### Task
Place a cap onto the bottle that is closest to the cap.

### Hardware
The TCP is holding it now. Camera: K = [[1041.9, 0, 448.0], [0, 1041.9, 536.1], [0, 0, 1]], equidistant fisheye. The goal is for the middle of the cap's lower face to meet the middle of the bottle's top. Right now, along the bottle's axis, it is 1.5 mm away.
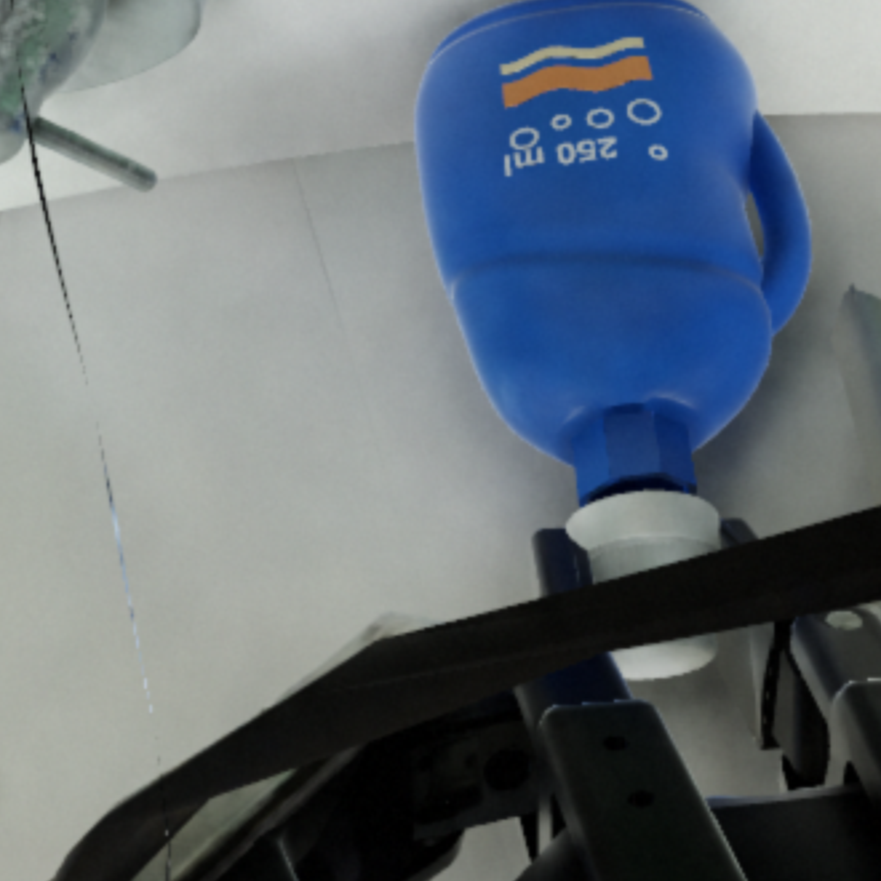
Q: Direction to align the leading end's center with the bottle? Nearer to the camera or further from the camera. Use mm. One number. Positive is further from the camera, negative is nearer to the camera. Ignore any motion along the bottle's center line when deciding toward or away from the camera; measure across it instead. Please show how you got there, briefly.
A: Leading end at (641, 523), bottle at (638, 503)
Gap along the axis ≈ 1.5 mm
Pushed straight on, it lands at (640, 515)
Its miss has a component of 11.6 px further from the camera
Scale that way ≈ 2.91 px/mm
Offset = 11.6 / 2.91 = 4.0 mm
=> -4.0
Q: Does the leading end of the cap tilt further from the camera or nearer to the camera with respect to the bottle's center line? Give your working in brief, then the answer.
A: If it were straight, the cap would be seen about 63° from end-on
It's seen about 66° from end-on
Its tail end leans 66 - 63 = 3° further from the camera, so its leading end points nearer to the camera
=> Nearer
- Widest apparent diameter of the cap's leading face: 154 px
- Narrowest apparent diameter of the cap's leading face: 64 px
